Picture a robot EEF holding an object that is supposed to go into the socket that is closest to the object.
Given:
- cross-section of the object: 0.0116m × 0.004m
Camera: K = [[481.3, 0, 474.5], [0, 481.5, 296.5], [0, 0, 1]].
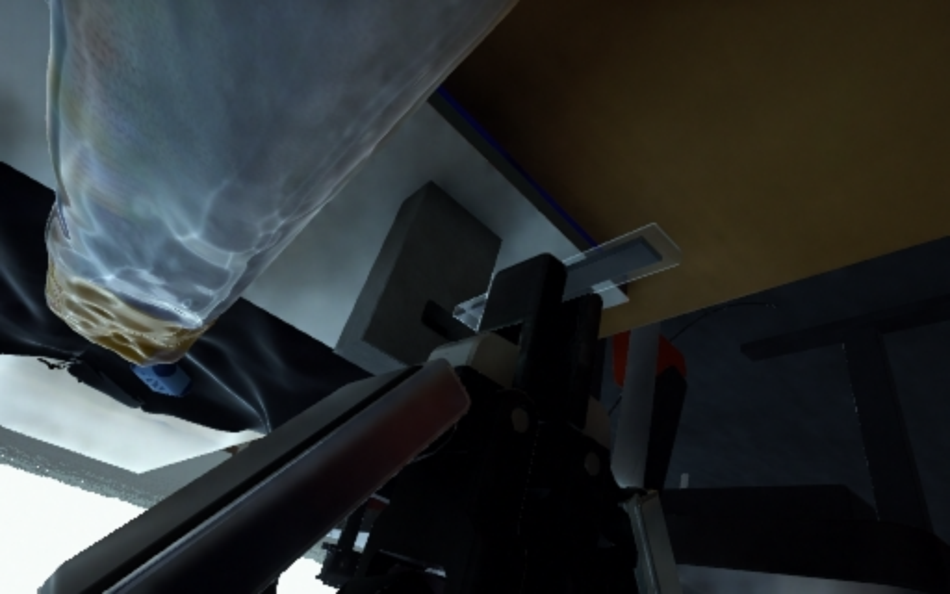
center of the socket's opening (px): (443, 322)
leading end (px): (466, 319)
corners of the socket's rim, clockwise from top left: (428, 297), (465, 323), (458, 346), (419, 321)
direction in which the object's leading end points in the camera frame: [-0.65, 0.27, 0.71]
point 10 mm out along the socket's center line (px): (462, 315)
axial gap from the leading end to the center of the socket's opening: 13.7 mm
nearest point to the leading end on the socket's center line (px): (469, 312)
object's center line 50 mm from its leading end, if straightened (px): (597, 269)
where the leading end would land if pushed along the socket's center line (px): (440, 329)
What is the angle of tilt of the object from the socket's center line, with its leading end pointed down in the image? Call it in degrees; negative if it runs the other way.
0
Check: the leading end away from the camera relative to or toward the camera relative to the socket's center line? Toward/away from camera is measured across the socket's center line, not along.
toward
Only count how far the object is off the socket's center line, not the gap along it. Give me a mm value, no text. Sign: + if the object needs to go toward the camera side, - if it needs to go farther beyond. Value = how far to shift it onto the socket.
-2.4
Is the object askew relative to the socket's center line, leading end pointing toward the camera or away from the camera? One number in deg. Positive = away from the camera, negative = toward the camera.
1
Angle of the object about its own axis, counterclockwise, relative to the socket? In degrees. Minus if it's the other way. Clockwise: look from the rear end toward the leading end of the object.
1
